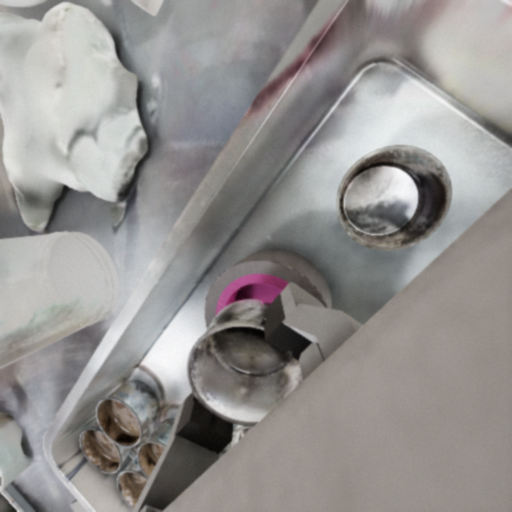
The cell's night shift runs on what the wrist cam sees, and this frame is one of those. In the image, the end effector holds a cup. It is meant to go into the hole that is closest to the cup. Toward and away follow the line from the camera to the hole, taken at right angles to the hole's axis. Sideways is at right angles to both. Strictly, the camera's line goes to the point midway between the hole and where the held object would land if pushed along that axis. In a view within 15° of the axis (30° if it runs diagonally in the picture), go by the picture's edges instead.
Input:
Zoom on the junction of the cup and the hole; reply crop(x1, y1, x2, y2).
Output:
crop(200, 260, 350, 410)
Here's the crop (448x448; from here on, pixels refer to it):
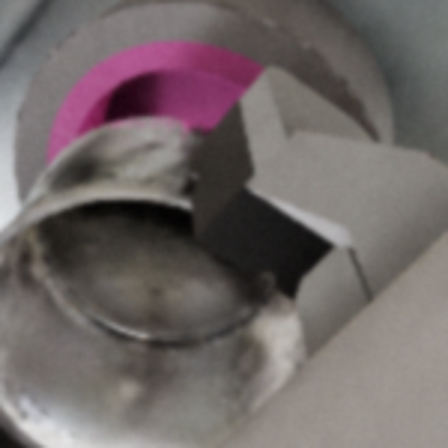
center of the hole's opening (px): x=187, y=190
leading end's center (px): x=160, y=233
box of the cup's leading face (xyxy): [33, 112, 293, 343]
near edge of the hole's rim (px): x=246, y=88
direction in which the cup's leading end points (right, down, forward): [0.11, -0.26, 0.96]
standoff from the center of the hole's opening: 13.9 mm
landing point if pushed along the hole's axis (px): x=185, y=190

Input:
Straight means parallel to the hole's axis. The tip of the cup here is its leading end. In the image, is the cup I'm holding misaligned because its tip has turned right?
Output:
No

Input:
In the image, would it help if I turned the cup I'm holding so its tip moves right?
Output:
Yes

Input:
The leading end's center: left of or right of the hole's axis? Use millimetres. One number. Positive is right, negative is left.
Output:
-0.2
